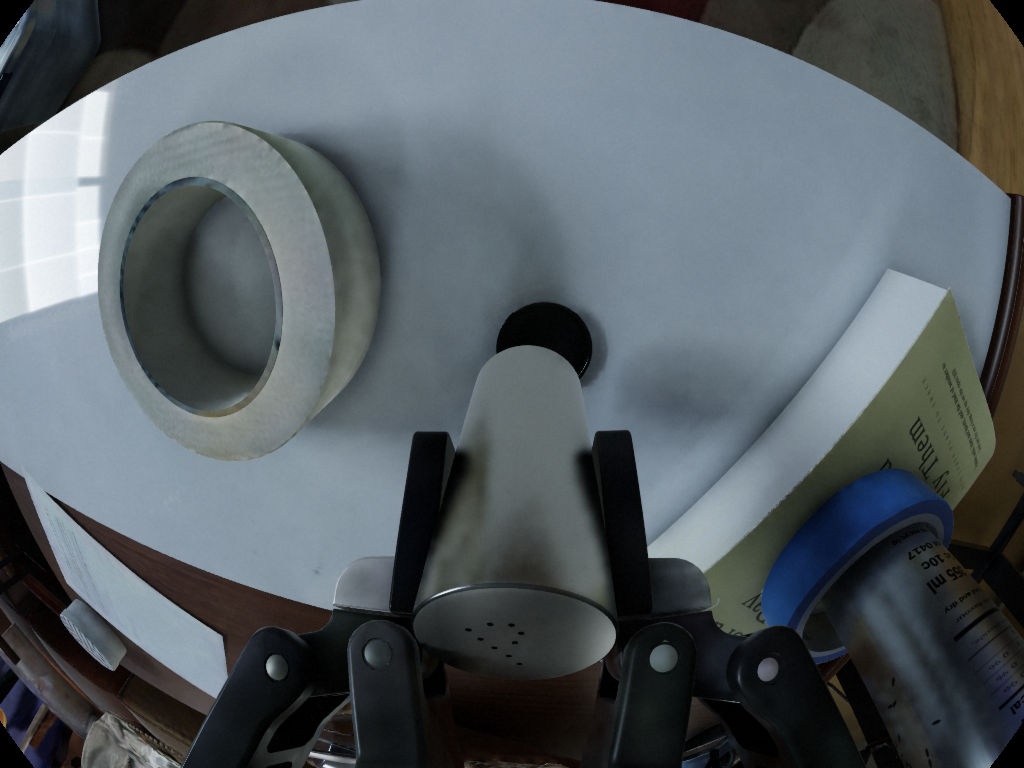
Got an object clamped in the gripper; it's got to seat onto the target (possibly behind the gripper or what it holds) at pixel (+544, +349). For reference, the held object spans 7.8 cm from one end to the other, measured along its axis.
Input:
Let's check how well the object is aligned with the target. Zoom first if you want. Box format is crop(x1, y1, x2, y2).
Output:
crop(340, 250, 830, 740)
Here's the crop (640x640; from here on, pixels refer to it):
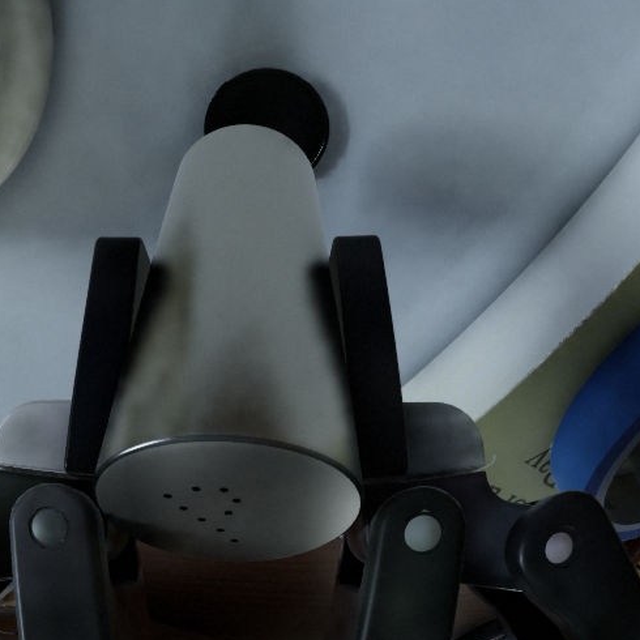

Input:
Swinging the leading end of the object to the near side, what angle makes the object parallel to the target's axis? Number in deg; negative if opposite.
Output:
-6.6

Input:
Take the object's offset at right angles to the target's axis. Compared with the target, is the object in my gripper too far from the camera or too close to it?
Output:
It's too far from the camera.

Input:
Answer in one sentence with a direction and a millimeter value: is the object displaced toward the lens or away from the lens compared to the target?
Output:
It is displaced 7.2 mm away from the lens.

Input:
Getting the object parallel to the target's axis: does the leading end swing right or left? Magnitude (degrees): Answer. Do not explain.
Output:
left, 0.8°

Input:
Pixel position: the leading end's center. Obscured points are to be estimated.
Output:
(245, 189)

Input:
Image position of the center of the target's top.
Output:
(267, 130)

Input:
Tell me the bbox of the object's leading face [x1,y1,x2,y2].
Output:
[176, 124, 315, 246]

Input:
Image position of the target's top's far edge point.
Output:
(268, 189)

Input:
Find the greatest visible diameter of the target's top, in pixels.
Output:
126 px

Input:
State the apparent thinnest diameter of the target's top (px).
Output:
120 px

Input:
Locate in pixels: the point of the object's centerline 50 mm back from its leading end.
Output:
(237, 350)

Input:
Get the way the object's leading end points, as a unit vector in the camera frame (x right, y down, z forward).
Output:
[0.06, -0.46, 0.89]

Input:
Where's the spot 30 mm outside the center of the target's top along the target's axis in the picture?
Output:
(270, 170)

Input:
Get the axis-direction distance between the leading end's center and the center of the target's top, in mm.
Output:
22.5 mm

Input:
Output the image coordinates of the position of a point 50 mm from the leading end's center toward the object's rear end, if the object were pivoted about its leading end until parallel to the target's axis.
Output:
(240, 320)

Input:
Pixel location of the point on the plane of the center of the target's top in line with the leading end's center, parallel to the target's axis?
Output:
(246, 157)
